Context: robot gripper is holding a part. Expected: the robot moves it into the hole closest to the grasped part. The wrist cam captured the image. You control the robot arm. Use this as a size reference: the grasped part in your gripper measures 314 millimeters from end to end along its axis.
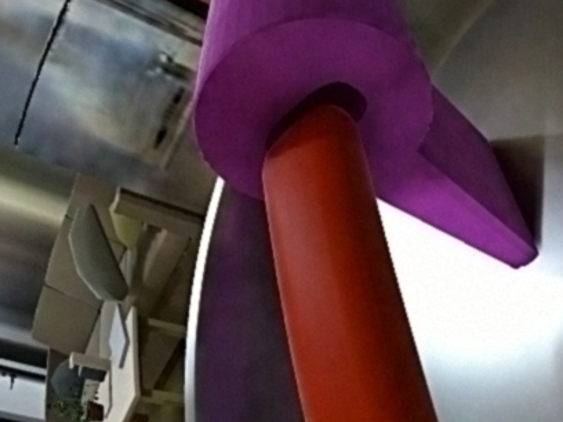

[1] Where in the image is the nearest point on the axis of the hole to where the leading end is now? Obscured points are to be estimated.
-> (315, 127)

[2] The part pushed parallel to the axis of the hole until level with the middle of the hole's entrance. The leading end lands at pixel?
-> (304, 125)

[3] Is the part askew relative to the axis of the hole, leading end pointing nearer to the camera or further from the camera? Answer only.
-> nearer

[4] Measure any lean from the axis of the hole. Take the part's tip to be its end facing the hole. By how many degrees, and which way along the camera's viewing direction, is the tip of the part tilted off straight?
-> 2° toward the camera

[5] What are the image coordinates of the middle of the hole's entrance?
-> (315, 125)

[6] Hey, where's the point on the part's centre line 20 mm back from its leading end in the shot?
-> (323, 228)

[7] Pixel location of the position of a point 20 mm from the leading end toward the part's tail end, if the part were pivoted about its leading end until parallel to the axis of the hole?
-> (318, 226)

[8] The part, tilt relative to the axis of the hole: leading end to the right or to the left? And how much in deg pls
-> left, 2°

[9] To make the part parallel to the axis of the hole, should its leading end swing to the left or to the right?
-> right

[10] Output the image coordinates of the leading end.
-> (304, 127)
